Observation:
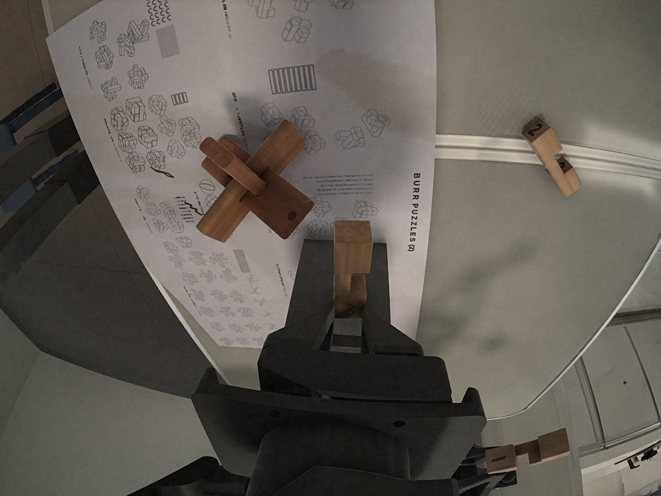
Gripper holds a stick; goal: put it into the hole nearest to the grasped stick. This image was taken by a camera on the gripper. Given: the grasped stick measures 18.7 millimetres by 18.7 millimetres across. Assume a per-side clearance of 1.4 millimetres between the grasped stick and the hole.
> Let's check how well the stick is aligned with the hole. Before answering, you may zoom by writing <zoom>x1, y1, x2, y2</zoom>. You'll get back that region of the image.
<zoom>270, 220, 440, 390</zoom>
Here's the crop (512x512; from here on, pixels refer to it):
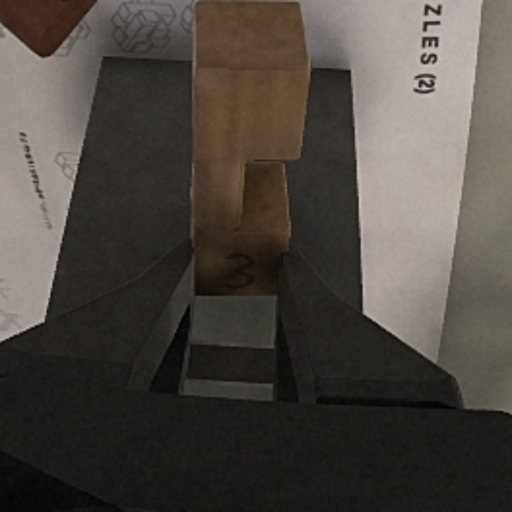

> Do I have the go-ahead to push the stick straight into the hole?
No. Roll the stick 5 deg clockwise, as seen from its rear end. Then push it straight in.

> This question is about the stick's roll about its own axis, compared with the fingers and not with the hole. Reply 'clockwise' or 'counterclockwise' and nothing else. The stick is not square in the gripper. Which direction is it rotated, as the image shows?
counterclockwise

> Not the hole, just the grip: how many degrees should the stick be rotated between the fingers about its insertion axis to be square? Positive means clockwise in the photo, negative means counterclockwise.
6°
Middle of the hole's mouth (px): (231, 301)
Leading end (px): (235, 262)
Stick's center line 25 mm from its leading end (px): (241, 182)
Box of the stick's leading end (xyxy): [190, 227, 282, 298]
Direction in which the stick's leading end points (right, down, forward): [0.00, 0.74, 0.67]
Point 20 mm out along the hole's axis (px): (234, 246)

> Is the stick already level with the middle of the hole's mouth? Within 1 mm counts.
No
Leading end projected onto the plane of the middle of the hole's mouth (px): (233, 303)
